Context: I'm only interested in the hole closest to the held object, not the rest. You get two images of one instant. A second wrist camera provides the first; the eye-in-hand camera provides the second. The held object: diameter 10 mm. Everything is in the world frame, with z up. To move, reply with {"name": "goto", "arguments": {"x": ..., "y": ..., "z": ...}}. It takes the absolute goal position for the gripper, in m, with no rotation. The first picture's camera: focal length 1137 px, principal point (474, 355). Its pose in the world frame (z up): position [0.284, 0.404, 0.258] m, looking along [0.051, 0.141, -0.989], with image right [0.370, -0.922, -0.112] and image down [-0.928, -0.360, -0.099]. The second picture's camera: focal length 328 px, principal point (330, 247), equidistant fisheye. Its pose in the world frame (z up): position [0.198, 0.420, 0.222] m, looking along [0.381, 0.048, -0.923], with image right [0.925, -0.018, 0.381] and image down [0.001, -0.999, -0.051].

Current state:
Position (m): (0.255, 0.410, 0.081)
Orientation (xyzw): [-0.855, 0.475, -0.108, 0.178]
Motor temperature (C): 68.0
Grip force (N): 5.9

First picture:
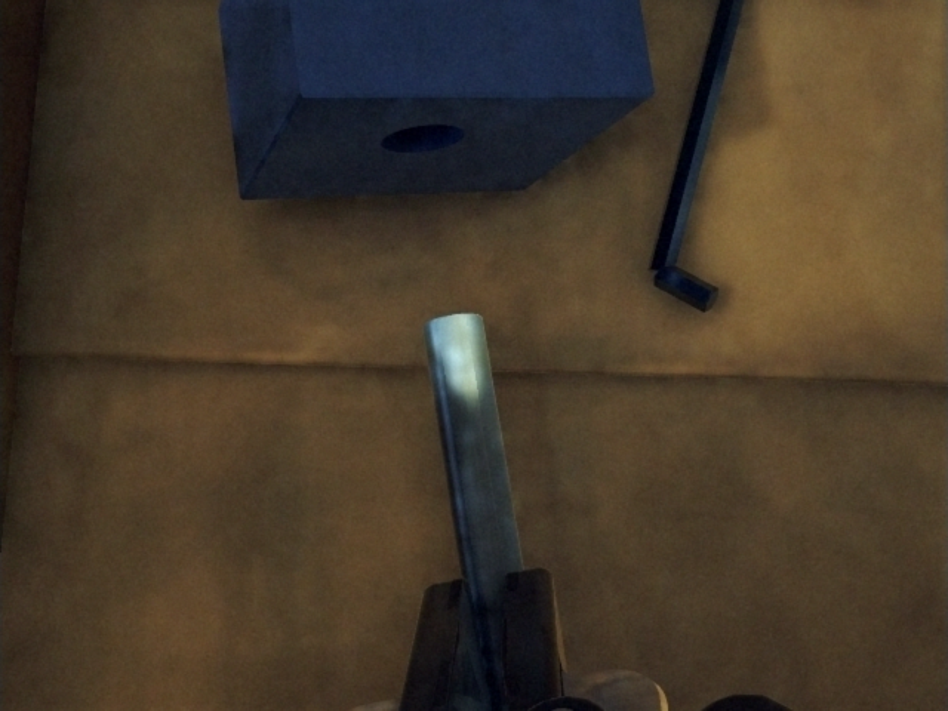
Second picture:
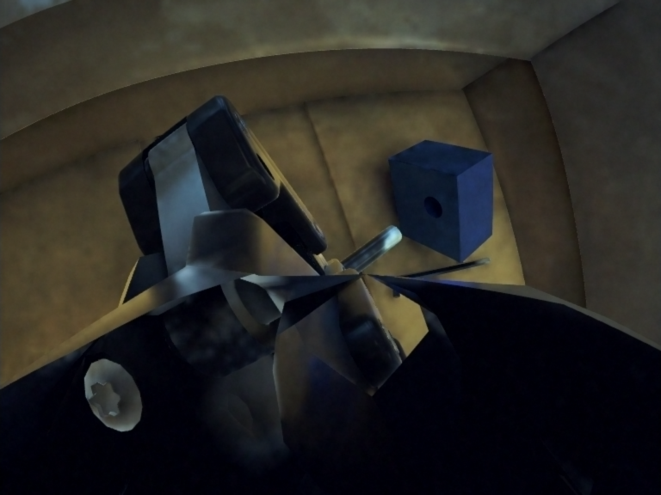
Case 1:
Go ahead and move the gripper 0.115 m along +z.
{"name": "goto", "arguments": {"x": 0.255, "y": 0.410, "z": 0.196}}
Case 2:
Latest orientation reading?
[-0.855, 0.475, -0.108, 0.178]
